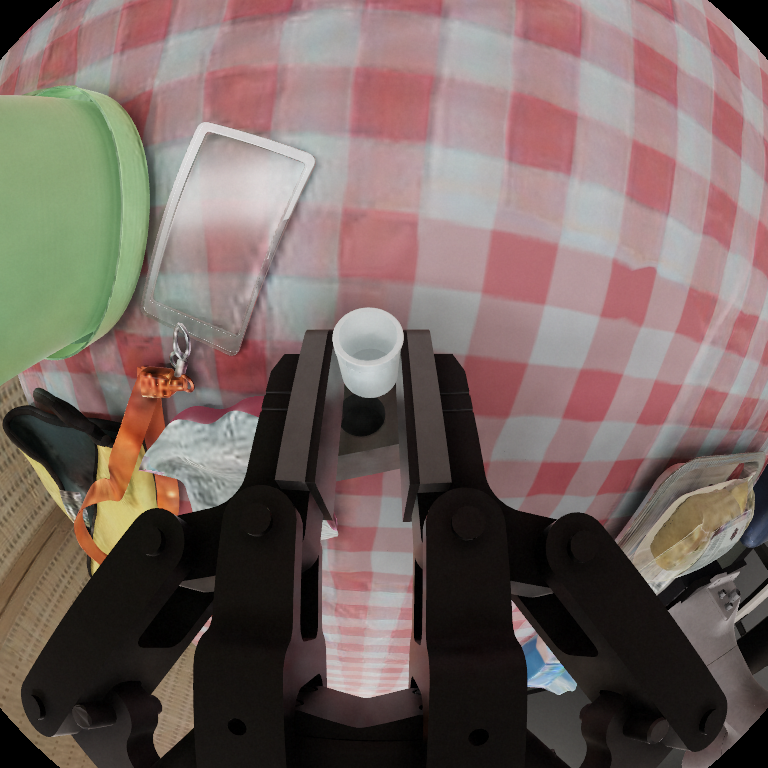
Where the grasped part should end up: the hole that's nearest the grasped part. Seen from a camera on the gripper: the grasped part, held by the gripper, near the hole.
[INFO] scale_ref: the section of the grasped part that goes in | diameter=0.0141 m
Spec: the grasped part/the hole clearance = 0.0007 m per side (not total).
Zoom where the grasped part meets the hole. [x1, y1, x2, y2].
[270, 280, 460, 470]
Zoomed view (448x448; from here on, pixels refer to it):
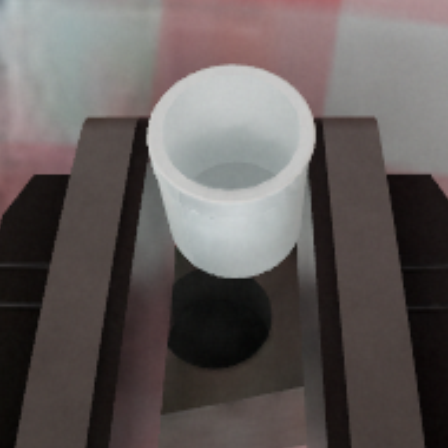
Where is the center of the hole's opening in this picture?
[215, 316]
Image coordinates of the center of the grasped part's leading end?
[236, 221]
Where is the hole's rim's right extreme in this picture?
[271, 310]
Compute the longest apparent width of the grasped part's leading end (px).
131 px
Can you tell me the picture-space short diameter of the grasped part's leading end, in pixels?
116 px
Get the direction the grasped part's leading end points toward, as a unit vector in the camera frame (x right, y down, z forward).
[-0.01, 0.43, 0.90]
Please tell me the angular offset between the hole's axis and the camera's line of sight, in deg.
26°
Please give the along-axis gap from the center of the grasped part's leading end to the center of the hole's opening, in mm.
27.3 mm
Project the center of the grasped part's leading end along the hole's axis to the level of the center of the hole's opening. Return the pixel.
[243, 329]
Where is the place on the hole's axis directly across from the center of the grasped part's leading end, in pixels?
[200, 205]
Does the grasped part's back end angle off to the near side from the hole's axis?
yes
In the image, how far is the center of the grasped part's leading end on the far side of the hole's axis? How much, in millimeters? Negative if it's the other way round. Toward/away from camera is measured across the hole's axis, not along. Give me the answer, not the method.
-2.4
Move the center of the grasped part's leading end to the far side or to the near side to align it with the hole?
far side
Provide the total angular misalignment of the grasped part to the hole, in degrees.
5°
